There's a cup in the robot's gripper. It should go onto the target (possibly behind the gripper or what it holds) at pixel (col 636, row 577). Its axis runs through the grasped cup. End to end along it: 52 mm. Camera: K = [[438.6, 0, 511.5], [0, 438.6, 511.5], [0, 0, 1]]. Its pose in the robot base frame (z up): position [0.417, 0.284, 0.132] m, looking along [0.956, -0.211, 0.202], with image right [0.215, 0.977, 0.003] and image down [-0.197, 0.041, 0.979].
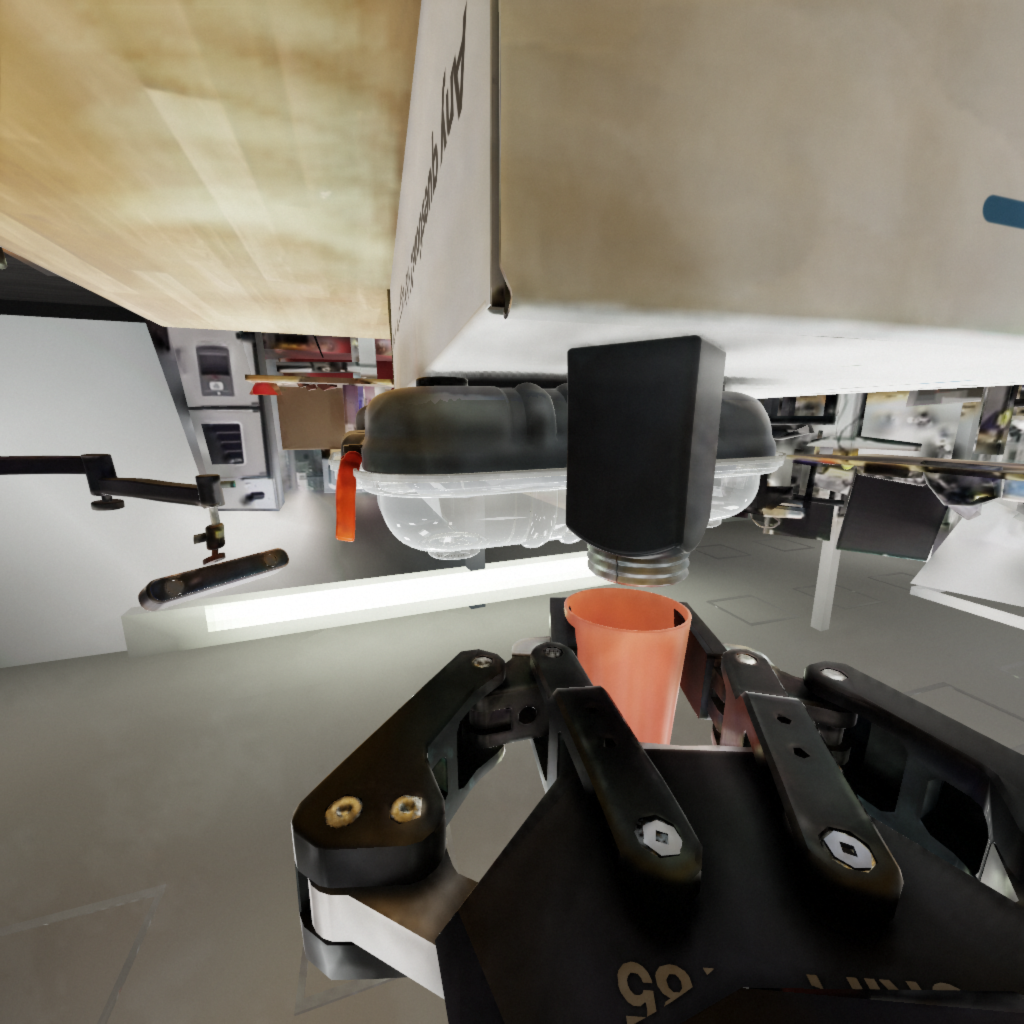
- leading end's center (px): x=625, y=605
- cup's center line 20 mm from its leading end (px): x=623, y=662
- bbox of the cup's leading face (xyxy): [564, 587, 691, 629]
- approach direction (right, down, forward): [0.00, -0.98, -0.20]
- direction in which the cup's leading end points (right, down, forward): [0.00, -0.99, -0.13]
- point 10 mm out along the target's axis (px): x=635, y=607
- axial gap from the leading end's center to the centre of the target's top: 11 mm
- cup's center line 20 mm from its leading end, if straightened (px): x=622, y=660
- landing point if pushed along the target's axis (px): x=627, y=574

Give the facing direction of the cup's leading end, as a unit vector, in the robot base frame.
[0.07, -0.01, -1.00]

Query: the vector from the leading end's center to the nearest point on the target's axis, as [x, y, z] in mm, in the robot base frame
[-2.6, 2.7, 0.0]

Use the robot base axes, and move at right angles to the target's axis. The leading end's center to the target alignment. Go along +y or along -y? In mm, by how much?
3 mm +y

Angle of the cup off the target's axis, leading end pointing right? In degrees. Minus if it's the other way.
-1

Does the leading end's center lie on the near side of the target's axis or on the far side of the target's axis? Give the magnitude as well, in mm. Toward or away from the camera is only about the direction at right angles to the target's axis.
2 mm to the far side

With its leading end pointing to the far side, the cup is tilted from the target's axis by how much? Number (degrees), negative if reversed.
4

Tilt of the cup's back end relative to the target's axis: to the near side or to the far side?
near side
